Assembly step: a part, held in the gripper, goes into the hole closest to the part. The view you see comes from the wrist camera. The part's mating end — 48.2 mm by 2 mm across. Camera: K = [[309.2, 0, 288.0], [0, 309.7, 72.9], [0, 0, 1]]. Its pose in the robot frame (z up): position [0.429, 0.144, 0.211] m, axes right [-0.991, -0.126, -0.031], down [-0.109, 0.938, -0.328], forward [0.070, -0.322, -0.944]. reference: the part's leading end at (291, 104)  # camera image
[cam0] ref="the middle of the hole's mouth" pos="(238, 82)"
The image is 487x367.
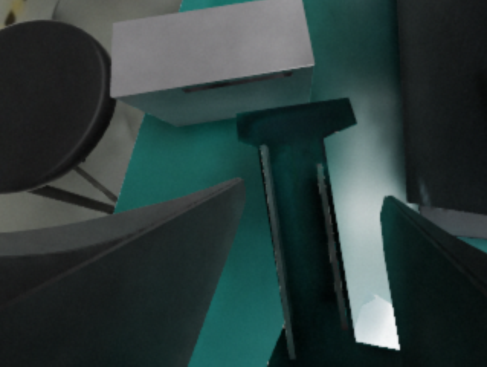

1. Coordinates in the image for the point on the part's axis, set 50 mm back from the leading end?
(313, 238)
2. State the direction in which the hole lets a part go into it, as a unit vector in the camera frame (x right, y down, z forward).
[-0.16, -0.93, 0.33]
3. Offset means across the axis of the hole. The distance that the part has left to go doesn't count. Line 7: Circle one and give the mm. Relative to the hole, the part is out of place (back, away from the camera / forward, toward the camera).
Forward, toward the camera, 14.1 mm
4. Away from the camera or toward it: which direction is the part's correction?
Away from the camera.
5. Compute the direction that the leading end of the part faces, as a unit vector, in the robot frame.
[0.27, -0.96, -0.10]
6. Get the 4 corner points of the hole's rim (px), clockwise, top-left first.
(181, 89), (292, 71), (292, 75), (185, 92)
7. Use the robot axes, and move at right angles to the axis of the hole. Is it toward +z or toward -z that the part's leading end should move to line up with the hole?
-z
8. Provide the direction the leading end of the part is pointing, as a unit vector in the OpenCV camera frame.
[-0.15, -0.89, 0.43]
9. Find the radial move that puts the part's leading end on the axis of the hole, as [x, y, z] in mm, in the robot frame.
[22.2, 6.5, -12.5]
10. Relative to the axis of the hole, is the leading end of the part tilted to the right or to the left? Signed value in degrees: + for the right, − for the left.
1
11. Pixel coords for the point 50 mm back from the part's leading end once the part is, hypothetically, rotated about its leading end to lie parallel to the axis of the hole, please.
(313, 237)
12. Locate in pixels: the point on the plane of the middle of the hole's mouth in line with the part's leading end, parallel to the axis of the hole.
(285, 65)
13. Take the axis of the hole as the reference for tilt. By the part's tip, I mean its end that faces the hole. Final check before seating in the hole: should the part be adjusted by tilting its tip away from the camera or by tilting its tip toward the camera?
It should be adjusted by tilting its tip 6° toward the camera.
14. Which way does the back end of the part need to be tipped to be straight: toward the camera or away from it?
The back end needs to be tipped away from the camera.
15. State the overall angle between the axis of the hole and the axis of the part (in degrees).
6 deg
